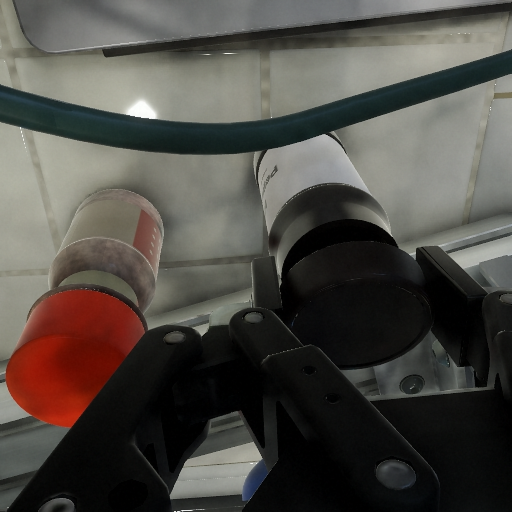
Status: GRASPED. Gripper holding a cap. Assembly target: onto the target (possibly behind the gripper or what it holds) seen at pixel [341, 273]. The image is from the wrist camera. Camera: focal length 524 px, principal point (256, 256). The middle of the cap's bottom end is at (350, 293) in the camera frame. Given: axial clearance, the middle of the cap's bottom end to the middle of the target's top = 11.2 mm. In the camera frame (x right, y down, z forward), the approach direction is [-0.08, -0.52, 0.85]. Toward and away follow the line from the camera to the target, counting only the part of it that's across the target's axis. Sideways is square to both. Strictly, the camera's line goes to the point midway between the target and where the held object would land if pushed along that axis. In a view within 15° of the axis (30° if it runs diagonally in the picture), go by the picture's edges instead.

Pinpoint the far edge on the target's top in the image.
(359, 317)
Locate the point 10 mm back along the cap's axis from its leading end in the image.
(355, 318)
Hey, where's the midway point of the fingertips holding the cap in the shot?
(343, 275)
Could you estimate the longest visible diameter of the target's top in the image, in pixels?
123 px
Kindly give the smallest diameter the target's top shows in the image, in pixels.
99 px
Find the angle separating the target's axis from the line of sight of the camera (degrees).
36°
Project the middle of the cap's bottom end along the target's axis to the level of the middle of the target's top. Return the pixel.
(342, 273)
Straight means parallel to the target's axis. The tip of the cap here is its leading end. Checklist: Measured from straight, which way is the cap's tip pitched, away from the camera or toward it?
The tip is pitched 12° toward the camera.
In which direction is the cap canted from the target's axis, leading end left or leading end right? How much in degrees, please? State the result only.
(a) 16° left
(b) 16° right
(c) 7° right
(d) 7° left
c
